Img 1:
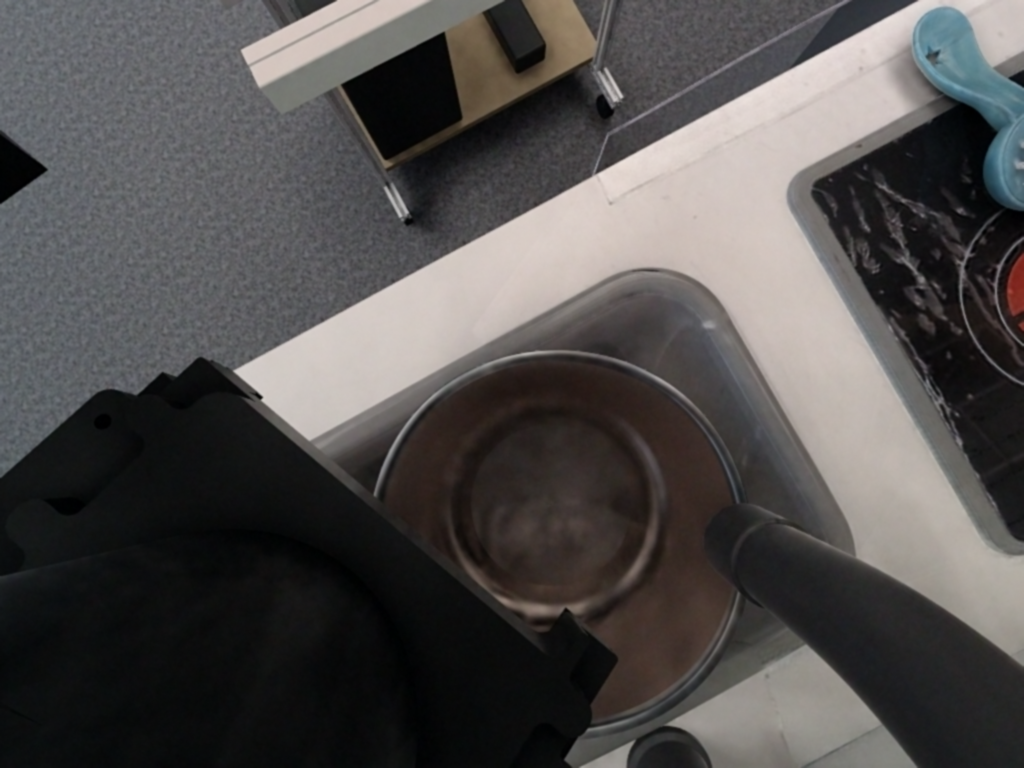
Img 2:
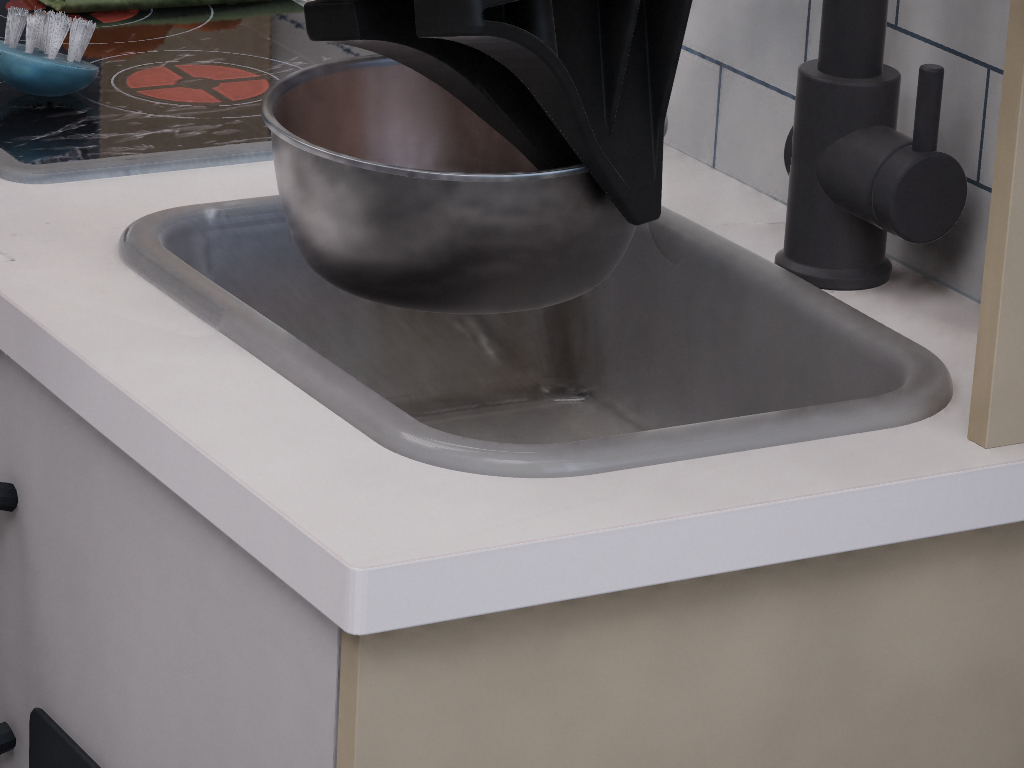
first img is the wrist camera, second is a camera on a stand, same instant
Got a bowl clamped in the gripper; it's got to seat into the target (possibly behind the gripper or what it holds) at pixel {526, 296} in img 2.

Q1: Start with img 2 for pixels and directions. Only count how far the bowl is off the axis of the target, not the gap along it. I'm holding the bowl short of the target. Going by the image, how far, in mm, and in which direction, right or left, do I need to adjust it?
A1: 20.7 mm, right
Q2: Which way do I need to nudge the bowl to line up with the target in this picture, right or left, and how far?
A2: Right, 20.7 mm
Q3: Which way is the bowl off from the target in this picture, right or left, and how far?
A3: Left, 20.7 mm
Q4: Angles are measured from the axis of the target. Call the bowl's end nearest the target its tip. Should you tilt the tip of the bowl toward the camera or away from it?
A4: toward
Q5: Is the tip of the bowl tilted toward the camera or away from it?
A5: away
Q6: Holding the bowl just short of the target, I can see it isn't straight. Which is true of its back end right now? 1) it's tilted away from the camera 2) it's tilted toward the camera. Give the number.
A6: 2
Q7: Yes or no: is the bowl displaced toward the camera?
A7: No
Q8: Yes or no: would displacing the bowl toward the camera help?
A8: Yes
